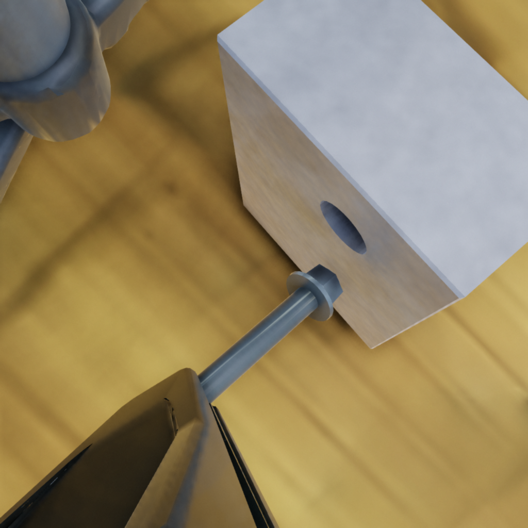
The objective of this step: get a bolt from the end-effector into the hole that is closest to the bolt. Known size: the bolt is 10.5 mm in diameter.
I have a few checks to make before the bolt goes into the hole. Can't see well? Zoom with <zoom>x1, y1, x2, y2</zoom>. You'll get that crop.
<zoom>170, 120, 460, 410</zoom>
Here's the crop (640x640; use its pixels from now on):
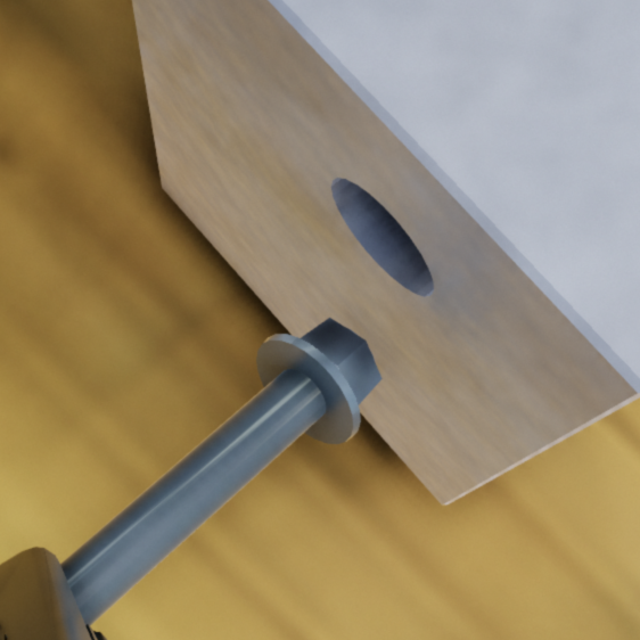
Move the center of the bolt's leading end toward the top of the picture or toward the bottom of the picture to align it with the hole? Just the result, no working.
Up
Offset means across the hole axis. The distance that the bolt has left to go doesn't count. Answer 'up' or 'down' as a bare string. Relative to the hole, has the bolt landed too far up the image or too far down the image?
down
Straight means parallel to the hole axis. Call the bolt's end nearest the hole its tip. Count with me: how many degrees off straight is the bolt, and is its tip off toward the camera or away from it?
20 degrees, away from the camera.
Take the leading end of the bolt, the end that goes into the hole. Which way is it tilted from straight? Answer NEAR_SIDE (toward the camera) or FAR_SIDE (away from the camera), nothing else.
FAR_SIDE
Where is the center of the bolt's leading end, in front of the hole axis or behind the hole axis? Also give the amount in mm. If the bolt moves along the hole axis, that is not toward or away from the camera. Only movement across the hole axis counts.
Behind, 8.5 mm
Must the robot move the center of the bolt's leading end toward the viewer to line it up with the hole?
Yes
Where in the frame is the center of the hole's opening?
(381, 237)
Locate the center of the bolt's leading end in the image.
(350, 351)
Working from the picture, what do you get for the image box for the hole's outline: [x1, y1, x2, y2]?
[331, 177, 433, 296]
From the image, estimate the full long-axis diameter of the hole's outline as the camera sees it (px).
152 px
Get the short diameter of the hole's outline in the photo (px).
43 px
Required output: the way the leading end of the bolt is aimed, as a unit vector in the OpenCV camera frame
[0.69, -0.55, 0.47]
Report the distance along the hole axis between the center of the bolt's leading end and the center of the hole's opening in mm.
5.9 mm
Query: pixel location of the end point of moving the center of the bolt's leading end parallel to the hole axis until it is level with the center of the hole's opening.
(403, 307)
